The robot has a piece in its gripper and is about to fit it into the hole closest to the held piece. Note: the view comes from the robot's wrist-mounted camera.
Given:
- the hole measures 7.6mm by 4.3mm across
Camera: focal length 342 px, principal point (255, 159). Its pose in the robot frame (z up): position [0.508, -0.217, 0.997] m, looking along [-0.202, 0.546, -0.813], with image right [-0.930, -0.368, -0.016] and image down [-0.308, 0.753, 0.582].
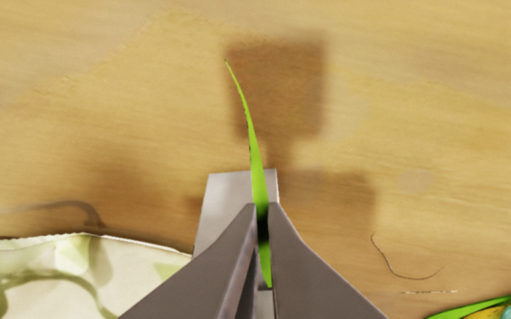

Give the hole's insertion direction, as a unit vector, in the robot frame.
[-0.48, 0.88, 0.00]

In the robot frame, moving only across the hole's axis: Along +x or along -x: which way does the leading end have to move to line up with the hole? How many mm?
+x, 2.5 mm
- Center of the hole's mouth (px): (263, 285)
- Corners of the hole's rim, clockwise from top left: (253, 281), (273, 280), (273, 290), (253, 291)

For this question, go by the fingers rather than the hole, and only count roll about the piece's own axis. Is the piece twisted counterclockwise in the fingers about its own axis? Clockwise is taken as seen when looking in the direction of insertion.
Yes
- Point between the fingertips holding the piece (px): (263, 217)
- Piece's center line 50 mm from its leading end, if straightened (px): (254, 180)
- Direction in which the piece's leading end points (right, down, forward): [0.12, 0.90, 0.42]
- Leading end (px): (270, 285)

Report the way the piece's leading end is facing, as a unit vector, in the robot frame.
[-0.48, 0.86, 0.18]

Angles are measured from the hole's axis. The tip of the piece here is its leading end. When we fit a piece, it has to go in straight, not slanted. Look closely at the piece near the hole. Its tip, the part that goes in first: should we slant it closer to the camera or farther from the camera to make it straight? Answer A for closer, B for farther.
B

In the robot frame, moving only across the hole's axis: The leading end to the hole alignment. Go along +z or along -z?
-z
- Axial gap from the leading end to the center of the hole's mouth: 2.5 mm
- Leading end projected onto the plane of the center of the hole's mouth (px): (271, 289)
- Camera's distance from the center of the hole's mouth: 13.8 cm
